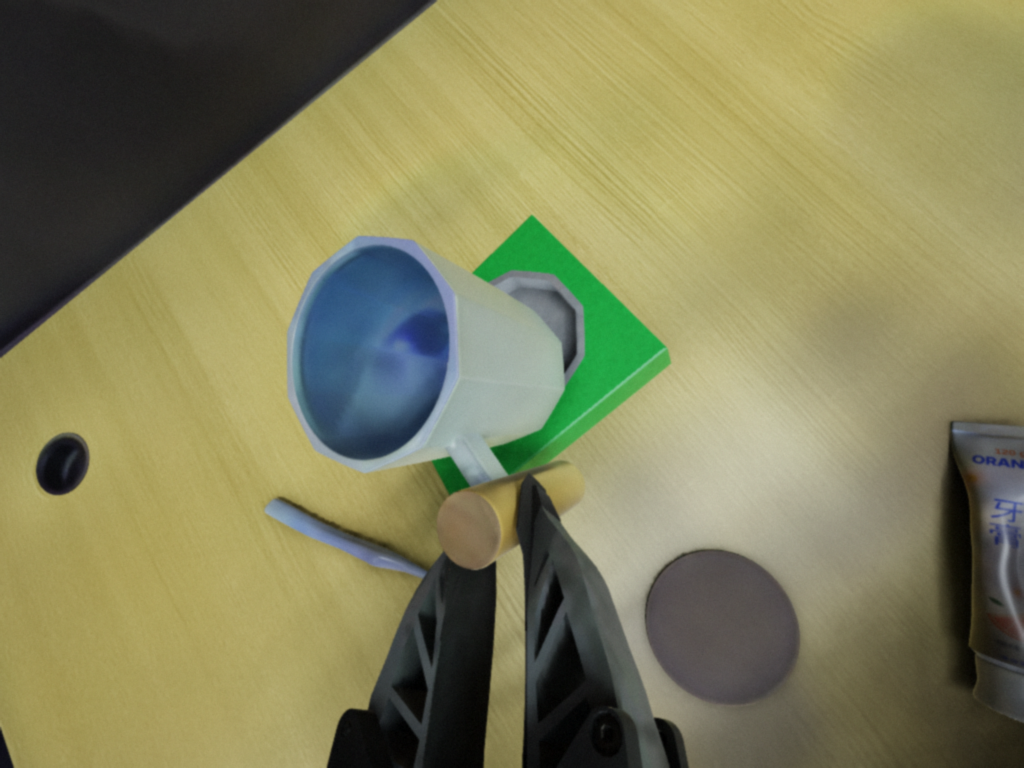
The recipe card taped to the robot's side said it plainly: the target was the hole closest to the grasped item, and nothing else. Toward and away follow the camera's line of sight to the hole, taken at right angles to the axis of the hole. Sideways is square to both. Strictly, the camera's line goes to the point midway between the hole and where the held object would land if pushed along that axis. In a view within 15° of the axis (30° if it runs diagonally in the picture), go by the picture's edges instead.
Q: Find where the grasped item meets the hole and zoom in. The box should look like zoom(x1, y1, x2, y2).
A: zoom(300, 180, 710, 590)
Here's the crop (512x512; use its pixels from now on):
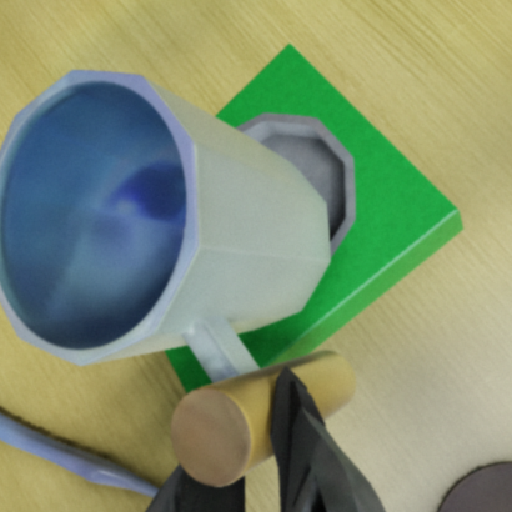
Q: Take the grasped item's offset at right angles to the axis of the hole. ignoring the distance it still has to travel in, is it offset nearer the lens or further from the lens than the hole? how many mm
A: nearer the lens, 11.7 mm
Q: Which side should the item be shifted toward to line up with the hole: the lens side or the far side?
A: the far side
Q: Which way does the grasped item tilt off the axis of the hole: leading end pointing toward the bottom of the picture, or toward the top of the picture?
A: Up
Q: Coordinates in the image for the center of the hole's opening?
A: (262,201)
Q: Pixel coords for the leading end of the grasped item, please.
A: (250,241)
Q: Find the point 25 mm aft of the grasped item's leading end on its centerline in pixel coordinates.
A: (222,237)
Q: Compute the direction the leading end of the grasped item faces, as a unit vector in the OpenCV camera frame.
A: [0.44, 0.05, 0.89]
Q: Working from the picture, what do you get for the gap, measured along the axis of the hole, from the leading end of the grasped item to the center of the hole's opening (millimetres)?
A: 8.7
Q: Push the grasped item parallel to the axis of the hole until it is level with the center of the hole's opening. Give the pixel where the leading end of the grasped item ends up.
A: (258,246)
